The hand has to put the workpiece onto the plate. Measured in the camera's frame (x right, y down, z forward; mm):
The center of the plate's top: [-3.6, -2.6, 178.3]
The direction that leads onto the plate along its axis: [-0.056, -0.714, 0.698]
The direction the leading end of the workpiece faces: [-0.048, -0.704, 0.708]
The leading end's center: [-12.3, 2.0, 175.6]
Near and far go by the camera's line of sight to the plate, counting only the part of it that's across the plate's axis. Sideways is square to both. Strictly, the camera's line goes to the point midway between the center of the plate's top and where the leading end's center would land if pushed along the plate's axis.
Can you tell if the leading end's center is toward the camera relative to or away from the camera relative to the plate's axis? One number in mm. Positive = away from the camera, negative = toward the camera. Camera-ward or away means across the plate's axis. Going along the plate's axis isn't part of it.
1
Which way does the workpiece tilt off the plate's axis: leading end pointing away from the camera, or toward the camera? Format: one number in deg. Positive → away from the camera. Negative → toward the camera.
1
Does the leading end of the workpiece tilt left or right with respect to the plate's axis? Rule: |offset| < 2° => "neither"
neither
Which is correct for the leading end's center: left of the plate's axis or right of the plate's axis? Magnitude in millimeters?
Left, 9 mm
